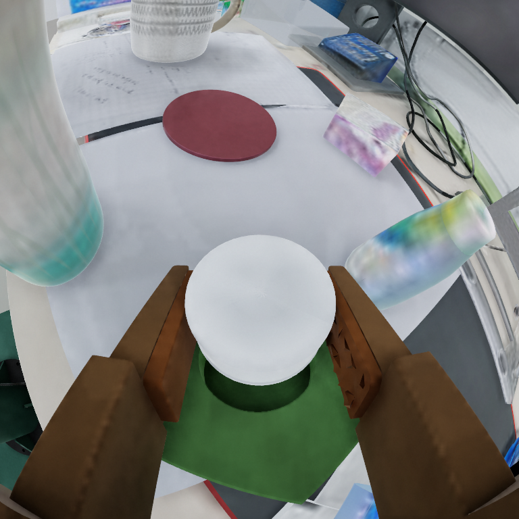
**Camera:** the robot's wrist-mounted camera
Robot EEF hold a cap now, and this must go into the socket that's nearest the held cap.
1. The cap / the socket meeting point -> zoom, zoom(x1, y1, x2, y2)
zoom(120, 230, 360, 470)
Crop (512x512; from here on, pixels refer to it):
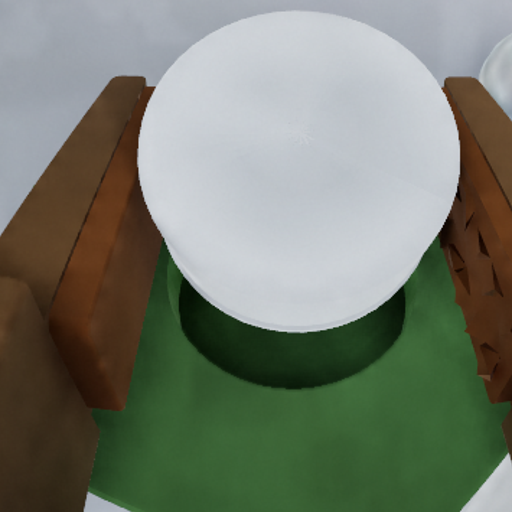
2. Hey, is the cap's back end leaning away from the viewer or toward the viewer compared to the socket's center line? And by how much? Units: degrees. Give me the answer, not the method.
Toward, 14 degrees
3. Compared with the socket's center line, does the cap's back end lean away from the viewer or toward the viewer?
Toward
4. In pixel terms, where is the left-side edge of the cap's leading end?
(163, 193)
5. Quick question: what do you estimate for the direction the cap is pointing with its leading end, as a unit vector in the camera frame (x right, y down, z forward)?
[-0.02, 0.57, 0.82]
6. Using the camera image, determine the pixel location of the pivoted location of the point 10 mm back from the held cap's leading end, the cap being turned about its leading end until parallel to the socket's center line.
(297, 141)
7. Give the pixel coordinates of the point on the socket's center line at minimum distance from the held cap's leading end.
(292, 202)
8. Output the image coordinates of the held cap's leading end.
(296, 198)
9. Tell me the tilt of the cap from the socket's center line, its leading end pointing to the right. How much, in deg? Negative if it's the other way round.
-1
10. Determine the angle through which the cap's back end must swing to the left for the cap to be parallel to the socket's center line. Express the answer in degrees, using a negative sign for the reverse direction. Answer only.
+1
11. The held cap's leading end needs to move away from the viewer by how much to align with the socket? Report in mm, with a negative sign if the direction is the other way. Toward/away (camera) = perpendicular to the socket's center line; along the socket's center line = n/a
-0.6
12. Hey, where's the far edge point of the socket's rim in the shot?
(293, 169)
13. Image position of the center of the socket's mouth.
(292, 268)
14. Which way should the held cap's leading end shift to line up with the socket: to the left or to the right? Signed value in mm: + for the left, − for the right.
+0.5
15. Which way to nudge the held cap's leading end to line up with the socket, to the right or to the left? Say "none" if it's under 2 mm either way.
none
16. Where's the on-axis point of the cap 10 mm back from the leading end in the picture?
(298, 161)
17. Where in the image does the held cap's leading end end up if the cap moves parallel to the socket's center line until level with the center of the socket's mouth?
(295, 264)
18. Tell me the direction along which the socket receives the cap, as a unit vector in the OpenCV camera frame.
[-0.01, 0.75, 0.66]
